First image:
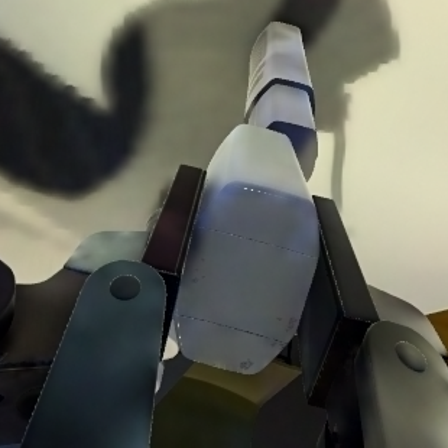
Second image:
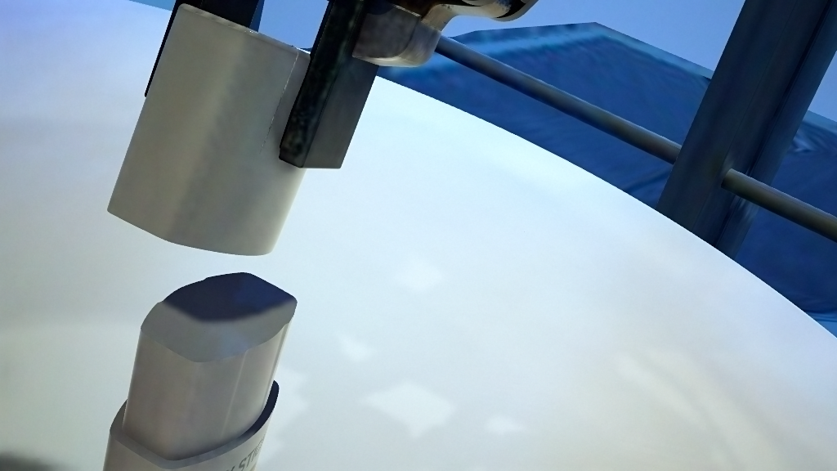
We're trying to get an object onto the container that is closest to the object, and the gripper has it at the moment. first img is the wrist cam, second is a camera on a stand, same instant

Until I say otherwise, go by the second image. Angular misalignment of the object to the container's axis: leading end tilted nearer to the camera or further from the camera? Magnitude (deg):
18° nearer
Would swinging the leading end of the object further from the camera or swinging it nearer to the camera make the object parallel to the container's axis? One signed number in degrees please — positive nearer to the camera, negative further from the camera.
-18
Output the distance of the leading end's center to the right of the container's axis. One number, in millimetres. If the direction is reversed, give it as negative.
-10.1
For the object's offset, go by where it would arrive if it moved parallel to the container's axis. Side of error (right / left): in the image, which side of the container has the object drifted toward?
Left
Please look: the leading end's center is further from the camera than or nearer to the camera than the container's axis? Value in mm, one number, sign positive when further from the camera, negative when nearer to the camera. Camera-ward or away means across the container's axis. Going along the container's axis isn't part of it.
6.0
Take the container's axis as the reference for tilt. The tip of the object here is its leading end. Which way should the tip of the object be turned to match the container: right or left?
Right
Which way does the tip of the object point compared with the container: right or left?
Left
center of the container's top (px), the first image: x=279, y=167
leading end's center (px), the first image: x=246, y=191
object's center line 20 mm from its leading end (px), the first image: x=245, y=223
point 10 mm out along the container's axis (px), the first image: x=279, y=186
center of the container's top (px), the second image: x=224, y=312
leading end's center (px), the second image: x=197, y=229
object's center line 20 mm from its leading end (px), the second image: x=229, y=145
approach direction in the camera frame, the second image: [-0.29, 0.86, 0.42]
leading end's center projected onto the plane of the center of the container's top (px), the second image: x=183, y=289
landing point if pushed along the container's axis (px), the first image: x=248, y=160
